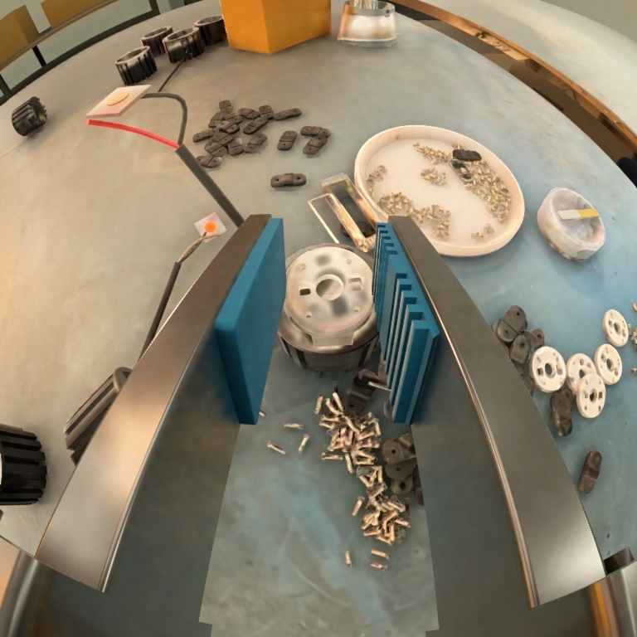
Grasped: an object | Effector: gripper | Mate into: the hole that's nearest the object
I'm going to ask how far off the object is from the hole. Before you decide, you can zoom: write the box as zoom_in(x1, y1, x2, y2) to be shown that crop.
zoom_in(230, 210, 600, 580)
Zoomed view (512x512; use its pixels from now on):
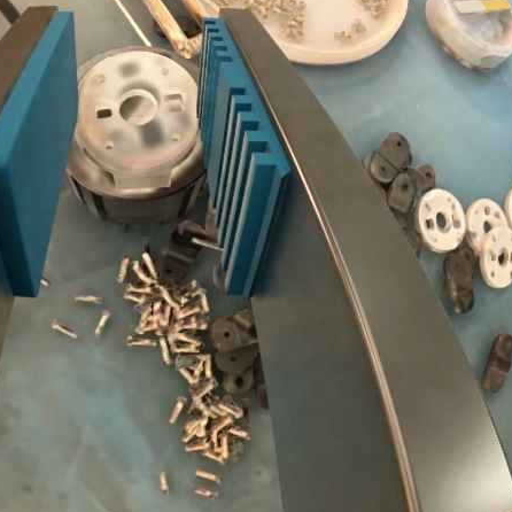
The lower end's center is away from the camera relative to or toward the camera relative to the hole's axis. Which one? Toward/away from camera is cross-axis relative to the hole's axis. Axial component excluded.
toward
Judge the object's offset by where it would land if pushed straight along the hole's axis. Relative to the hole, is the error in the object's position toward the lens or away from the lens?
Toward the lens
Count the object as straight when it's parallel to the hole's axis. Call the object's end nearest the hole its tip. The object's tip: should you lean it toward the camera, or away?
toward
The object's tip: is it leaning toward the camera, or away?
away
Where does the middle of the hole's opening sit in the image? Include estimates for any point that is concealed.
[137, 115]
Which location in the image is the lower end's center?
[137, 112]
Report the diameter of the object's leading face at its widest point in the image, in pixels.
127 px
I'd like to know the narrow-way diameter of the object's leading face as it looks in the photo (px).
117 px
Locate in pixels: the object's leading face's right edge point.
[201, 111]
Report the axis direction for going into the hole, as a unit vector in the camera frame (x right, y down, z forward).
[0.04, 0.38, 0.92]
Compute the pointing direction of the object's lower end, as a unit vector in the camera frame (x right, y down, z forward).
[0.03, 0.32, 0.95]
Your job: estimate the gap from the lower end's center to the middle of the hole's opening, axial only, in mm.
35.5 mm
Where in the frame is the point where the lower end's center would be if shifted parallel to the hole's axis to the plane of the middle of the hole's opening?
[138, 172]
